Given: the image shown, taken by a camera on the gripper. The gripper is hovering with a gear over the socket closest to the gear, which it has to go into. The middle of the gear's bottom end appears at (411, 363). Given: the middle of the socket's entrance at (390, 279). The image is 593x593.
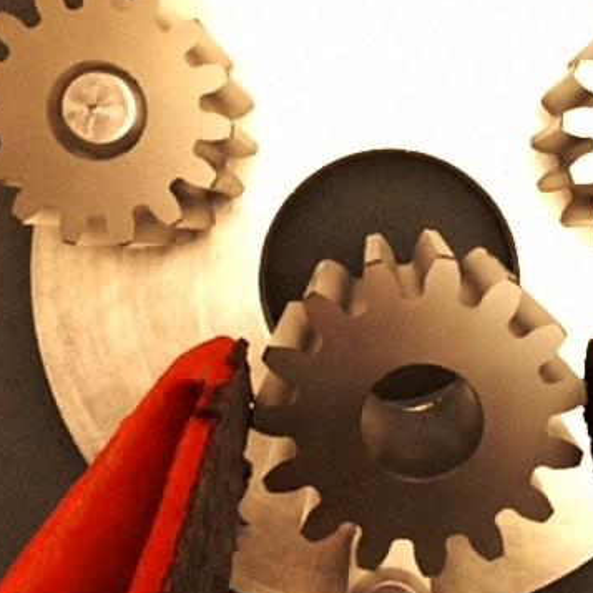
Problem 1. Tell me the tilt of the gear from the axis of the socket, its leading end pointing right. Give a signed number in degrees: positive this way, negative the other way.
0
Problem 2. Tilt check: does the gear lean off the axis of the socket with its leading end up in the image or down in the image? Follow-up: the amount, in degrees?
up, 7 degrees
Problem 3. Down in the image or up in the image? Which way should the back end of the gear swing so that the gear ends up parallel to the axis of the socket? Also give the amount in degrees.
up, 7 degrees
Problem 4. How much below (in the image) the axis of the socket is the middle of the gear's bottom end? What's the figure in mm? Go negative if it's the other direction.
11.7
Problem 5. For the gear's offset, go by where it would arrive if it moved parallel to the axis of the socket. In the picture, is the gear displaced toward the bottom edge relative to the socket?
Yes
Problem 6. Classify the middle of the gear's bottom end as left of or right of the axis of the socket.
right
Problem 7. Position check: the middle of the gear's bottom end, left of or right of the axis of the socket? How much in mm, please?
right, 2.8 mm
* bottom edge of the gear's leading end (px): (410, 490)
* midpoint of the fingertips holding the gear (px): (415, 396)
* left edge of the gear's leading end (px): (274, 364)
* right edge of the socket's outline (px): (521, 279)
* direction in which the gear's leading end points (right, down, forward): [-0.04, -0.19, 0.98]
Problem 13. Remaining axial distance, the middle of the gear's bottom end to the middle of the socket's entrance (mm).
Hard to tell when looking along the axis: about 26 to 41 mm. A side view would settle it.
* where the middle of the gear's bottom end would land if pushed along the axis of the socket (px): (404, 339)
